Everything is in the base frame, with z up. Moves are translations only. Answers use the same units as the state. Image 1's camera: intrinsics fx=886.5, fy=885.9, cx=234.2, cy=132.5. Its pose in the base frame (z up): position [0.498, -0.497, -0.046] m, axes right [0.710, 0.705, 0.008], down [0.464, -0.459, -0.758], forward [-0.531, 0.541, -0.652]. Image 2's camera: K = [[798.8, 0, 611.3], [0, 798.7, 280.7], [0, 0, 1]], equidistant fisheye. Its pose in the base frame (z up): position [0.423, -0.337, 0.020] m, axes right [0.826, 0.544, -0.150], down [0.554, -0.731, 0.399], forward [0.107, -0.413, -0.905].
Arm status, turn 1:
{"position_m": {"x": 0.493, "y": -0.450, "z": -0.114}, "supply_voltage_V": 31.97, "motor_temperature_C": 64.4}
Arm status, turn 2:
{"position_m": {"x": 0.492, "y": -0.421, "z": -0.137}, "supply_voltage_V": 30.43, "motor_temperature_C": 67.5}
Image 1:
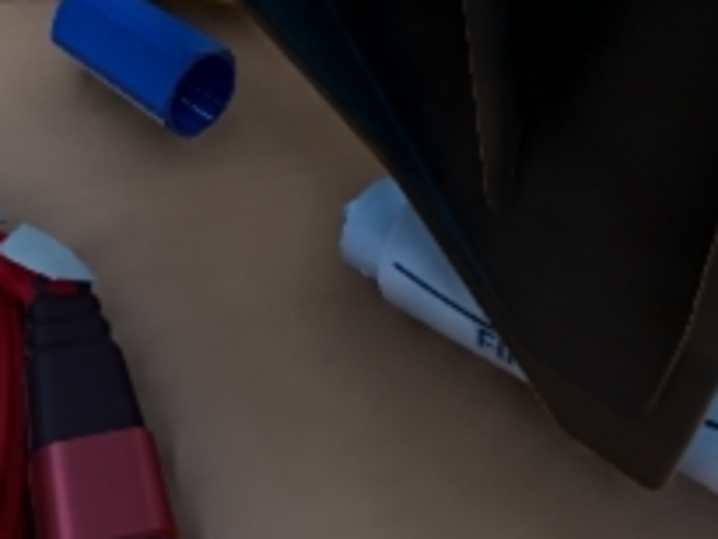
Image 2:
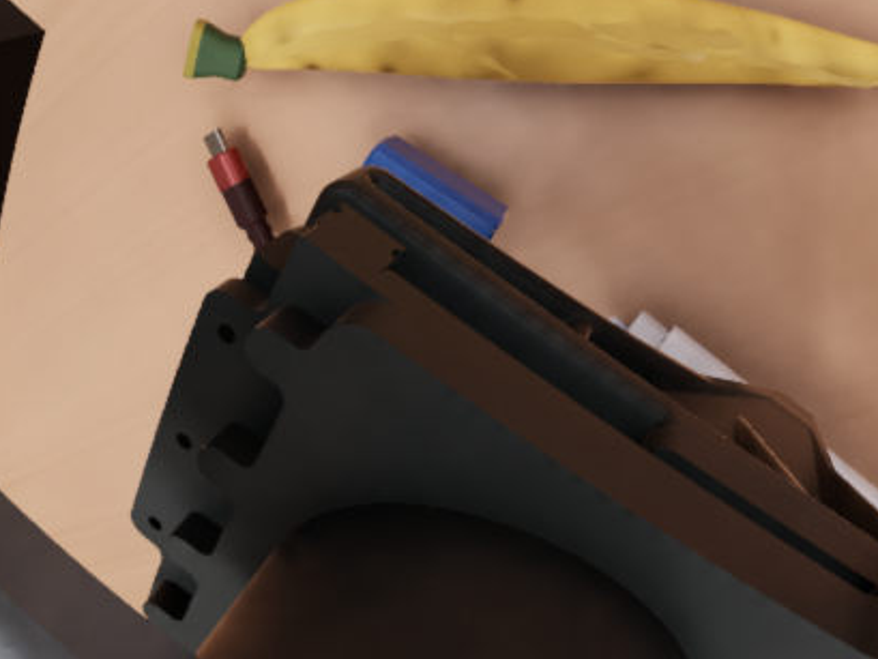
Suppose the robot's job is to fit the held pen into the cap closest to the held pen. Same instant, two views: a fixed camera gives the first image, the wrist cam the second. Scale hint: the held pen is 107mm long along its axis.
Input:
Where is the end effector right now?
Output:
{"x": 0.492, "y": -0.421, "z": -0.137}
